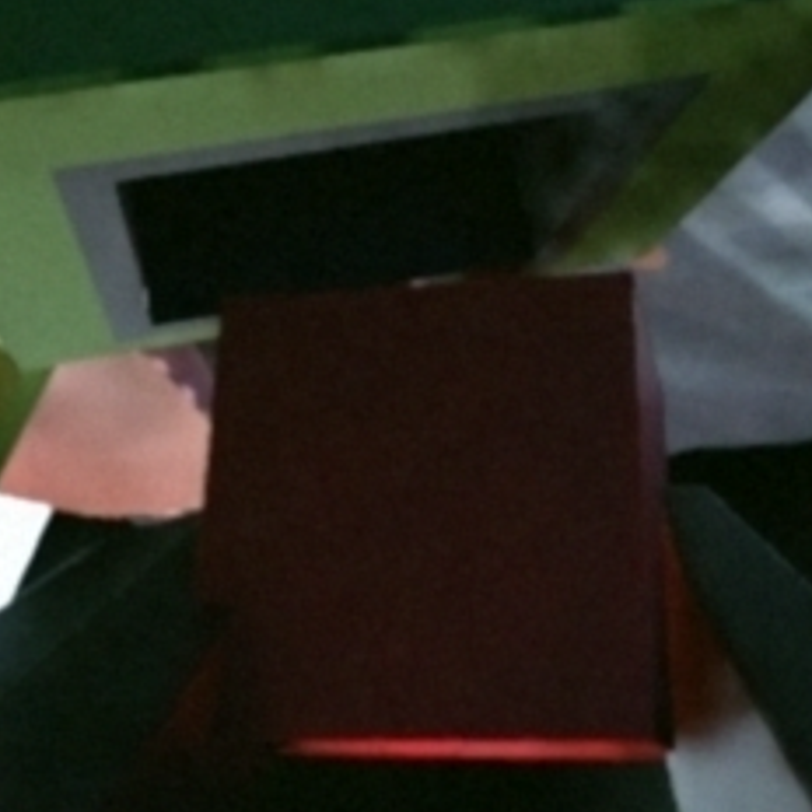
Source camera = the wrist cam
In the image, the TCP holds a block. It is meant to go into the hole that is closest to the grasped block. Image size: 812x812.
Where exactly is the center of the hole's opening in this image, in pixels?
(370, 228)
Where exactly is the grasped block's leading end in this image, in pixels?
(464, 351)
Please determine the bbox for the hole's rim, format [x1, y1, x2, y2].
[113, 99, 653, 327]
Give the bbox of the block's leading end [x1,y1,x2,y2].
[220, 268, 663, 410]
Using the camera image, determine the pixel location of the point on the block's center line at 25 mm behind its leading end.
(460, 678)
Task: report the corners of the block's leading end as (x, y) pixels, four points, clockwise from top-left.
(220, 297), (632, 268), (663, 394), (343, 410)
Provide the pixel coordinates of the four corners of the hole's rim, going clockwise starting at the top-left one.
(113, 181), (653, 99), (535, 258), (151, 327)
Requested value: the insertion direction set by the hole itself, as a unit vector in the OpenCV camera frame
[-0.23, -0.93, 0.28]
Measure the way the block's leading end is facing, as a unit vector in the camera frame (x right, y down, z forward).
[0.01, -0.91, 0.41]
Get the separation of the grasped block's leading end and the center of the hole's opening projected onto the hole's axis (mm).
7.3 mm
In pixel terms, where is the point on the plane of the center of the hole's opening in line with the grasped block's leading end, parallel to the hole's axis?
(444, 266)
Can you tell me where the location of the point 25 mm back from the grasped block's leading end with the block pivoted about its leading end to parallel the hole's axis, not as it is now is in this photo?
(540, 669)
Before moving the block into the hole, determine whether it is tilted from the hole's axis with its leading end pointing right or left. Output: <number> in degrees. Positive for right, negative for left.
14
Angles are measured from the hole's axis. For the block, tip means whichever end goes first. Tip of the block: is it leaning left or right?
Right.
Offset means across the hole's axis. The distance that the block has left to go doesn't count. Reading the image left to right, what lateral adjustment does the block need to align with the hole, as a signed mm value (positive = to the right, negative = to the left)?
-4.9 mm
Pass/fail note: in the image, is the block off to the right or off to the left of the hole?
Off to the right
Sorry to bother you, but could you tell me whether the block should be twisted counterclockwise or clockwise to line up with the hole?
Clockwise
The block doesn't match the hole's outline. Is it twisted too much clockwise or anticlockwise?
anticlockwise
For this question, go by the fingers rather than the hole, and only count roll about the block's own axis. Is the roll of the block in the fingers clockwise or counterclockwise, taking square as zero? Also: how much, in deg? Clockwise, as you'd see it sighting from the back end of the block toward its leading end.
Counterclockwise, 11°
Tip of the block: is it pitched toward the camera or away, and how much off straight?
Away, 8°
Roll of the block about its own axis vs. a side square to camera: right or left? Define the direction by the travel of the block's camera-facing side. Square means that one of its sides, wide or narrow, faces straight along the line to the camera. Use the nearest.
Left
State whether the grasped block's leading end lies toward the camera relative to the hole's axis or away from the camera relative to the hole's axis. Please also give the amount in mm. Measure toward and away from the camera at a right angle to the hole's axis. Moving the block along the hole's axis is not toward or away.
Away, 14.9 mm
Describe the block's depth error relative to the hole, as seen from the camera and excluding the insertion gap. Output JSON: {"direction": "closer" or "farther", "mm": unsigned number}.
{"direction": "farther", "mm": 14.9}
